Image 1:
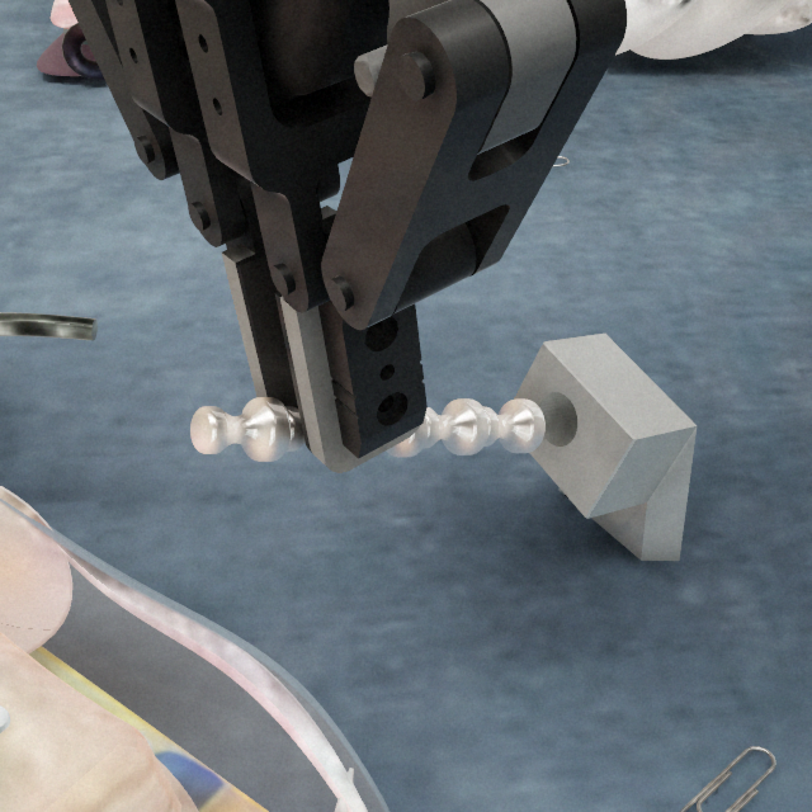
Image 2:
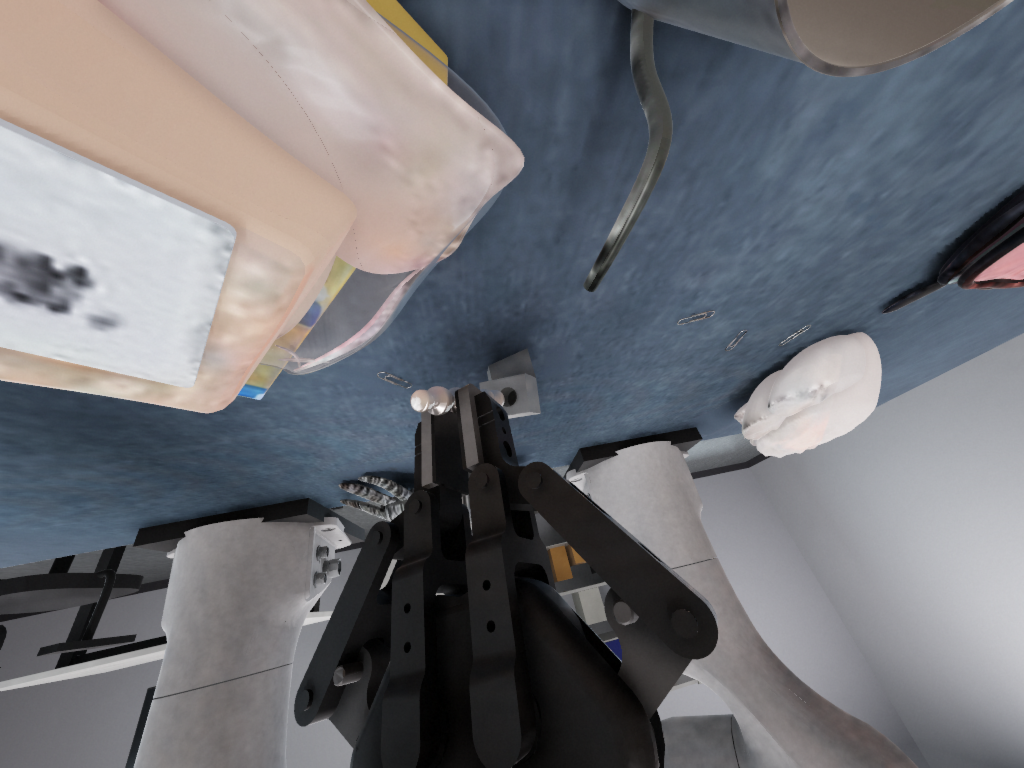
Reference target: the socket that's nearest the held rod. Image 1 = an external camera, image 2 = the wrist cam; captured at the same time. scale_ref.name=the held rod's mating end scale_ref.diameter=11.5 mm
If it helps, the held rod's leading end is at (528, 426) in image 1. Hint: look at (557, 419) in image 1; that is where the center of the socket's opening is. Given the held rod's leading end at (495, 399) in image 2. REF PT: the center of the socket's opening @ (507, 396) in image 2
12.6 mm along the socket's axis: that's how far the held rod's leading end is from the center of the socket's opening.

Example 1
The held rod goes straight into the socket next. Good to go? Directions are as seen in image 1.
Not yet. Tilt the held rod's back end 7° toward the bottom of the picture, pivoting on its leading end. Move the held rod 3.6 mm further from the camera. Then slide it straight in.
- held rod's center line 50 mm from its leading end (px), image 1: (338, 428)
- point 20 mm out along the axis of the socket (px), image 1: (491, 432)
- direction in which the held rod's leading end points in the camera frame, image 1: [0.78, 0.00, 0.63]
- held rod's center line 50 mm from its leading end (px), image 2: (456, 400)
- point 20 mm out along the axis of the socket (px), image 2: (493, 393)
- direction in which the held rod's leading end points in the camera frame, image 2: [0.30, 0.04, 0.95]
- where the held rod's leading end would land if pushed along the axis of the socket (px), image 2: (504, 401)
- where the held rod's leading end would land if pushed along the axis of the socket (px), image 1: (568, 418)
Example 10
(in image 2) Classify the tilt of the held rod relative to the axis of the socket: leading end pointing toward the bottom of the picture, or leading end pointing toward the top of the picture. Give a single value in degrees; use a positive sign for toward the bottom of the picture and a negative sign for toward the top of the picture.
-4
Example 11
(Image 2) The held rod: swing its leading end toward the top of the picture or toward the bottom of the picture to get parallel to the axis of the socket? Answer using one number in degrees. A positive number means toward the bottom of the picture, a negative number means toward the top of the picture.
4
